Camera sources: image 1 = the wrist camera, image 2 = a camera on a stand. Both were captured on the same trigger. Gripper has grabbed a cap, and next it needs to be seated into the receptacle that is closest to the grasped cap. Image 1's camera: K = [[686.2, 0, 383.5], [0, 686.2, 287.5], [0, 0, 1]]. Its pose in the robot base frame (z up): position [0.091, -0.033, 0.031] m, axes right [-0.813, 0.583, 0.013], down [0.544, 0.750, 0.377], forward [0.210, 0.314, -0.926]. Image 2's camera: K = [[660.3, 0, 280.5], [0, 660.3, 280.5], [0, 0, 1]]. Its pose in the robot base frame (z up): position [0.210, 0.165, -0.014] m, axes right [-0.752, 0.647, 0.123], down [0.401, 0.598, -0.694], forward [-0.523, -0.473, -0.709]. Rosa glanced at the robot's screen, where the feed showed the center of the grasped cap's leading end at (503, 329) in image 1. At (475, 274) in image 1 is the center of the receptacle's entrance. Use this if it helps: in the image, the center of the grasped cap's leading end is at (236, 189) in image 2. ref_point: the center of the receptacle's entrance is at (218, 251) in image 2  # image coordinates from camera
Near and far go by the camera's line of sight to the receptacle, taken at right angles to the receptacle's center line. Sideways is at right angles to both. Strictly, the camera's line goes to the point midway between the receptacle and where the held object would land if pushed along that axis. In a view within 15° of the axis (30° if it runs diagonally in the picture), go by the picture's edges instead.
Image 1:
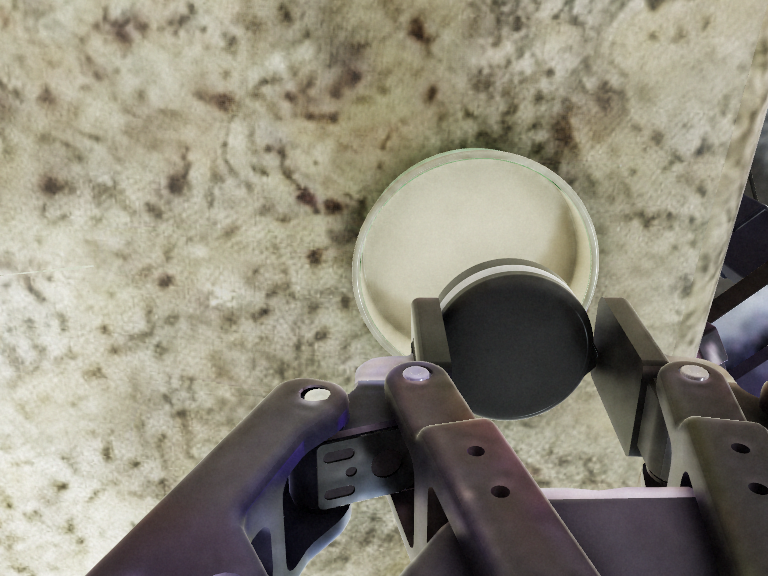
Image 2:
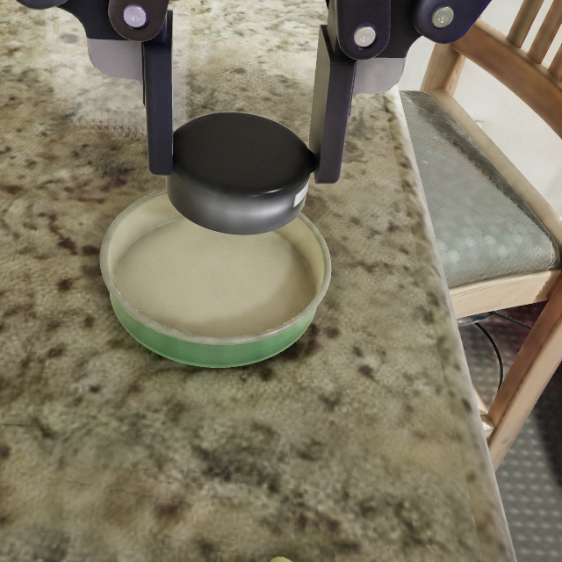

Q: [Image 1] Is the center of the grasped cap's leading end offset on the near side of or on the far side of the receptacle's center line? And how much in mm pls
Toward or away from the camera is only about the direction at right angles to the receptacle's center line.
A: far side, 5.3 mm

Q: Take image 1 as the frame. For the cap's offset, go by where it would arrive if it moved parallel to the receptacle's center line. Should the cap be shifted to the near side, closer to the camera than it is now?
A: Yes

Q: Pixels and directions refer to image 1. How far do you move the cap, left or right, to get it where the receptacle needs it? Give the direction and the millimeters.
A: 1.6 mm left

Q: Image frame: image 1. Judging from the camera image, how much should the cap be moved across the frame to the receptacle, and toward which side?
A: 1.6 mm toward the left

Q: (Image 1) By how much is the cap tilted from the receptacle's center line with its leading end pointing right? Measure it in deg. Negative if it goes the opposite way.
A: -1
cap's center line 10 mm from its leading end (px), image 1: (510, 346)
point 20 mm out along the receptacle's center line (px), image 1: (485, 301)
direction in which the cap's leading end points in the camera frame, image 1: [-0.02, -0.37, 0.93]
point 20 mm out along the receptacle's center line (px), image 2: (222, 203)
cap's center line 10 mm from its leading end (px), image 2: (239, 161)
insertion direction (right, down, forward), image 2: [-0.12, 0.69, 0.71]
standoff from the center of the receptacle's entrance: 29.0 mm
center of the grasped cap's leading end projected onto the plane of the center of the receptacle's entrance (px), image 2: (229, 261)
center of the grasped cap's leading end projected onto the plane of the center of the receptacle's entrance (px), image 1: (486, 287)
